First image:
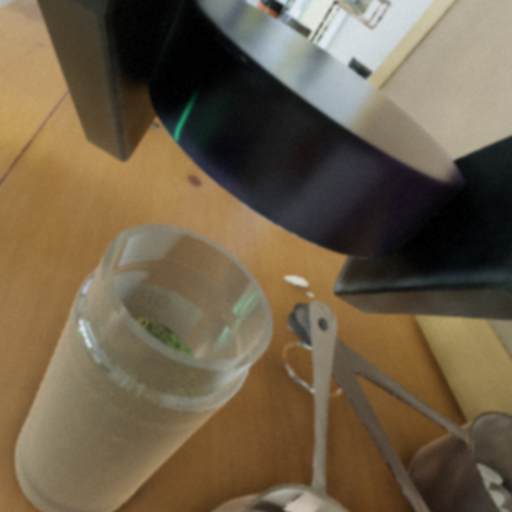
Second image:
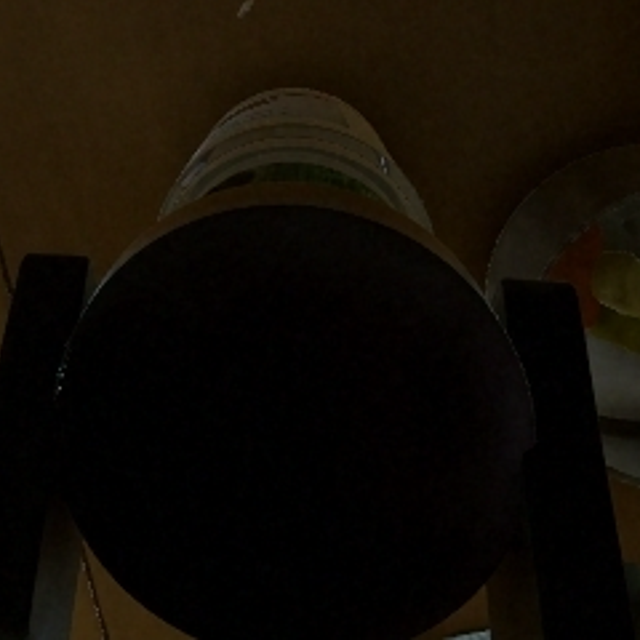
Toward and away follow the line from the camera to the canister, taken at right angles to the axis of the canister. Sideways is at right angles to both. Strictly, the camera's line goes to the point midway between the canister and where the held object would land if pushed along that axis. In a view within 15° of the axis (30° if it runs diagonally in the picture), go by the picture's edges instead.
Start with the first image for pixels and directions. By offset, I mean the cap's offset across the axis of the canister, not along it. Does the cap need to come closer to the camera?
No.
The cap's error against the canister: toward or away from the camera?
Toward
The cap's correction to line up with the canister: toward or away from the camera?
Away
